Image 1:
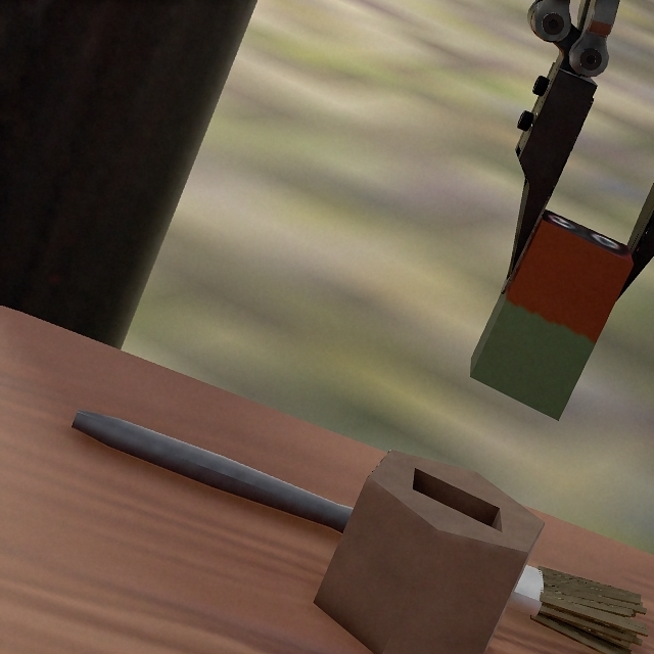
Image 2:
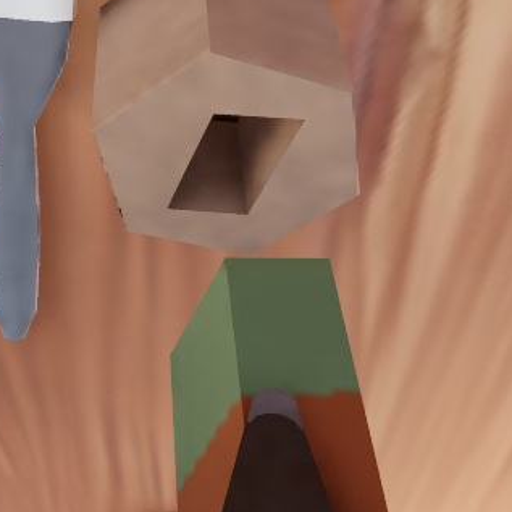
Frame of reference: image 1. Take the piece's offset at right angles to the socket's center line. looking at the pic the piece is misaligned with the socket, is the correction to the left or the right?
to the left

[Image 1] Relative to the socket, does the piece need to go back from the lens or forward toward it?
Forward toward the lens, 1 mm.
